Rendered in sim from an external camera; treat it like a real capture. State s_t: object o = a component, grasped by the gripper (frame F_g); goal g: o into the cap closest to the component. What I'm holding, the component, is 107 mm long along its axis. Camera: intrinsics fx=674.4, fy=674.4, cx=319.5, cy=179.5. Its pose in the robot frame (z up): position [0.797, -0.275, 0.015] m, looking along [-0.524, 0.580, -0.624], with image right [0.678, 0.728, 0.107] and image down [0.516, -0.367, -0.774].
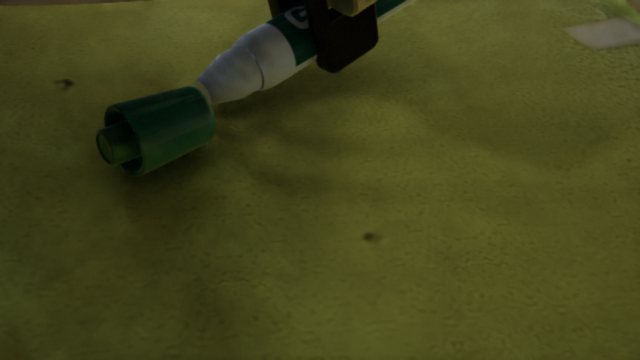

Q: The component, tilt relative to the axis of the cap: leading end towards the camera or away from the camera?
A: Away
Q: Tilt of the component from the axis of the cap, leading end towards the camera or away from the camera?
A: Away
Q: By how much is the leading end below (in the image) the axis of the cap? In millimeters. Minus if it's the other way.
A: -5.1
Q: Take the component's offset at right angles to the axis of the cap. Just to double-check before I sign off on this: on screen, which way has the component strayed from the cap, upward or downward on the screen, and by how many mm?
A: Upward, 5.1 mm
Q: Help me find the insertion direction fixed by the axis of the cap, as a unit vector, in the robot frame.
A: [0.00, -1.00, 0.01]
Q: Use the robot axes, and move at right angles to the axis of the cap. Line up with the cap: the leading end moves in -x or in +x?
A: +x
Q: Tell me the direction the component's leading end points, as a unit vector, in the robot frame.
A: [-0.01, -0.98, -0.22]
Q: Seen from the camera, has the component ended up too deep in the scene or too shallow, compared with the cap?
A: Too deep
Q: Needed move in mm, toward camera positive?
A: 9.0 mm
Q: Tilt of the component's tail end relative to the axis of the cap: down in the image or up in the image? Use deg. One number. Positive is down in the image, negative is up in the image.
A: -10
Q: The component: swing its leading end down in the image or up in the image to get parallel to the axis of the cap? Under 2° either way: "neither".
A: Up
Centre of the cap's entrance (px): (198, 114)
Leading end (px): (202, 93)
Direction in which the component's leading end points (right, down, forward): [-0.74, 0.52, -0.43]
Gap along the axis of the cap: 8.7 mm
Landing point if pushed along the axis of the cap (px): (177, 101)
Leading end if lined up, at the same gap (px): (224, 104)
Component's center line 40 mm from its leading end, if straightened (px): (305, 57)
